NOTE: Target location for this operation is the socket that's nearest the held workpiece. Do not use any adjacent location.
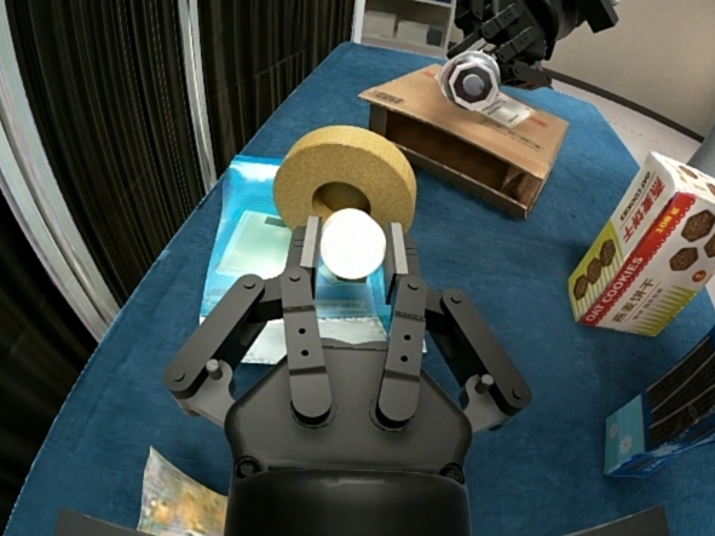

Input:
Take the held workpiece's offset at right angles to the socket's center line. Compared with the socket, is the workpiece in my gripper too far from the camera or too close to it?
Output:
It's too close to the camera.
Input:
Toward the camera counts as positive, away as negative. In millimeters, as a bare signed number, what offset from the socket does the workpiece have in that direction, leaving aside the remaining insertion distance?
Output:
8.2
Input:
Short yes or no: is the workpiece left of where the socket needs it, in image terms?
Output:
No
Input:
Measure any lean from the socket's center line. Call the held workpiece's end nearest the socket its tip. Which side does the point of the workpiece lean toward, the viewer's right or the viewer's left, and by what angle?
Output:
The viewer's left, 9°
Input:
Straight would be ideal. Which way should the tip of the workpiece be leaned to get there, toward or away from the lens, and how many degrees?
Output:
Toward the lens, 31°
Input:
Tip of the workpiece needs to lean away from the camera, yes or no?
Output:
No
